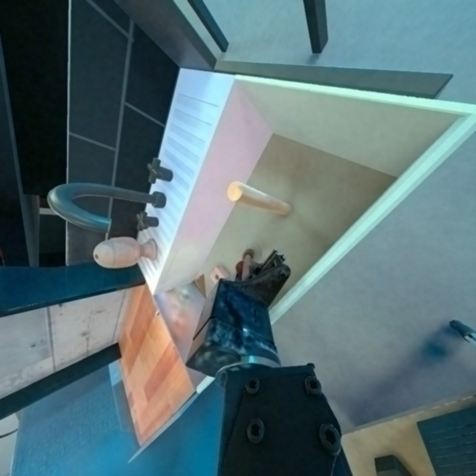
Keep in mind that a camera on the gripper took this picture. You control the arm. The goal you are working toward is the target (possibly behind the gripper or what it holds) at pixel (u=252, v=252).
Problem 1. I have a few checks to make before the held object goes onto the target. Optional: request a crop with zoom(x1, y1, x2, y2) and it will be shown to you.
zoom(210, 210, 310, 310)
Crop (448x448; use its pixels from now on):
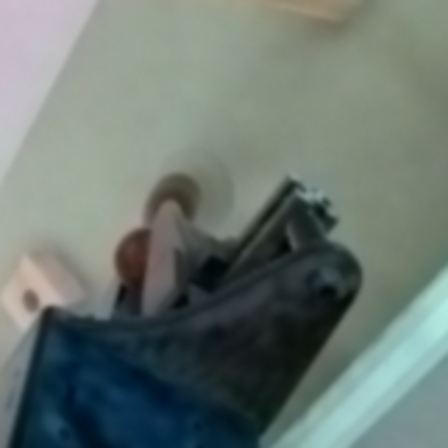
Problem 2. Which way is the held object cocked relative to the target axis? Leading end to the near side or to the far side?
far side
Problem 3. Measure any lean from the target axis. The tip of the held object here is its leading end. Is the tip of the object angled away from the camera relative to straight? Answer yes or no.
yes
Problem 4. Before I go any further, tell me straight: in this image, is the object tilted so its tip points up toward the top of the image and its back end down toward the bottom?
Yes
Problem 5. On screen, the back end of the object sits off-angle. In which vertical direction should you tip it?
Up
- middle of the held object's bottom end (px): [179, 194]
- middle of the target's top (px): [192, 192]
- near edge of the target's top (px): [231, 182]
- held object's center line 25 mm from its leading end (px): [168, 215]
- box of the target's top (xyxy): [154, 146, 232, 237]
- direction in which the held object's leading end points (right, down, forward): [0.23, -0.18, 0.96]
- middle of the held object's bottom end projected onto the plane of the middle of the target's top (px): [190, 191]
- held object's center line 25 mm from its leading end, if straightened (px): [139, 203]
